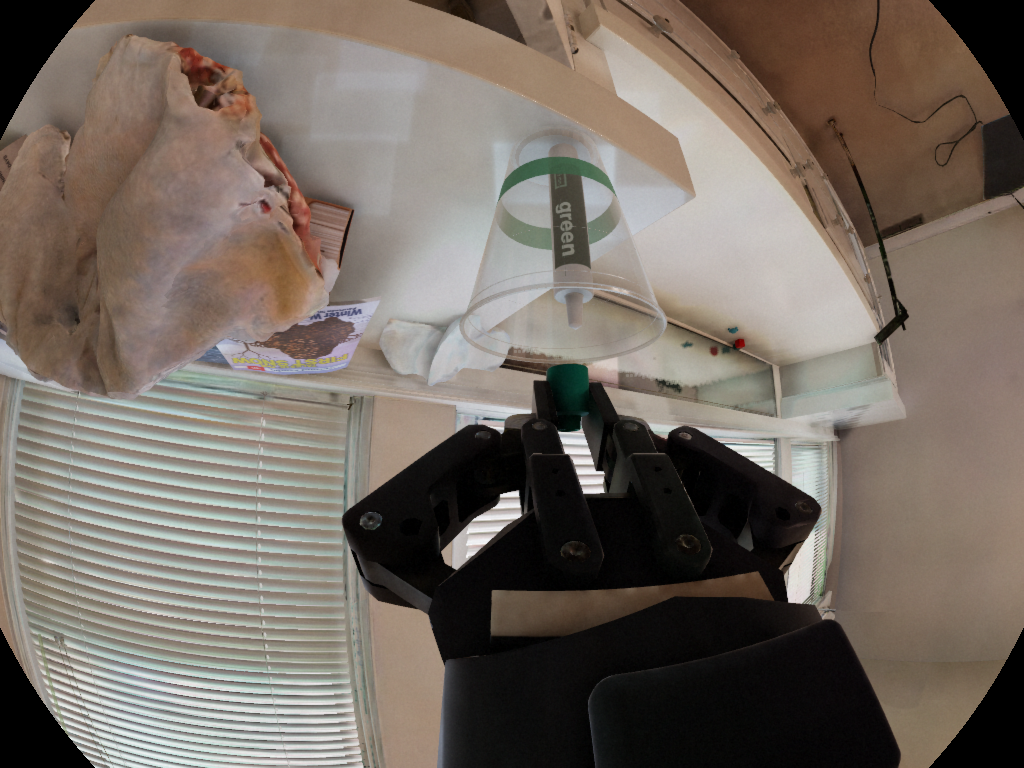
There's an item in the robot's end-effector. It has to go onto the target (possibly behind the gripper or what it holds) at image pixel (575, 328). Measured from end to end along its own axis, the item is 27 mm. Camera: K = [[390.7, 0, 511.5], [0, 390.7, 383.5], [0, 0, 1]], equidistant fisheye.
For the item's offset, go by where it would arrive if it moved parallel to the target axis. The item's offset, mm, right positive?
-4 mm
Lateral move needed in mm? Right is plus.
4 mm
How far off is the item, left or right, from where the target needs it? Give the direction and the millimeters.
4 mm left
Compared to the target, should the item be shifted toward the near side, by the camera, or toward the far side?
Toward the near side, 6 mm.
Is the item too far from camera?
Yes
